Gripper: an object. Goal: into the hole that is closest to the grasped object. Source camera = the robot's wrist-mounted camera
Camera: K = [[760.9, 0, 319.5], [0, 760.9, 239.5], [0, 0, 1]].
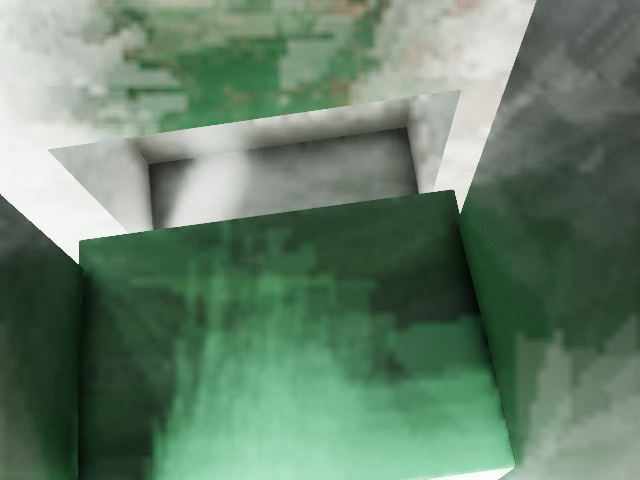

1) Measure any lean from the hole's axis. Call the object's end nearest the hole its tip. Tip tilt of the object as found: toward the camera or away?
As found, the tip is tilted 7° away from the camera.

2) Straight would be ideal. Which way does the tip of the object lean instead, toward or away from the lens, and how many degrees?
Away from the lens, 7°

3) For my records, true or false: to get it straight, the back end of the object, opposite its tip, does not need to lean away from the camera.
False
